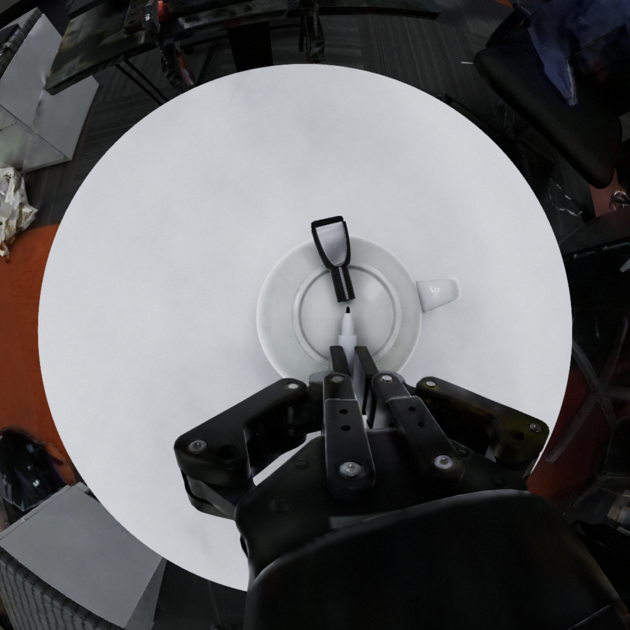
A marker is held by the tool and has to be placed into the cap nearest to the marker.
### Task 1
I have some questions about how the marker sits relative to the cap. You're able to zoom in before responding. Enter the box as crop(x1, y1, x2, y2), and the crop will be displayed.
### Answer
crop(300, 280, 400, 380)
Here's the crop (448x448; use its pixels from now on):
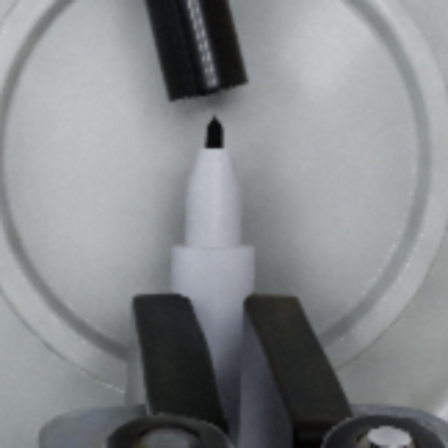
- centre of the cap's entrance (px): [209, 93]
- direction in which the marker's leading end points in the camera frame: [0.01, -1.00, -0.01]
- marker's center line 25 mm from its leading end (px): [211, 319]
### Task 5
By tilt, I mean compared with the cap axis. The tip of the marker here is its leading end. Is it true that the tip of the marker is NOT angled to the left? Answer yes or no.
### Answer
yes
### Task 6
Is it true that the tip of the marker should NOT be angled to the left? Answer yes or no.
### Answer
no
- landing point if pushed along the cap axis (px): [209, 93]
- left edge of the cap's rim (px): [179, 100]
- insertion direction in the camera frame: [-0.23, -0.97, 0.01]
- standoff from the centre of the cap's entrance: 0.0028 m
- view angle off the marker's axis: 88.7°
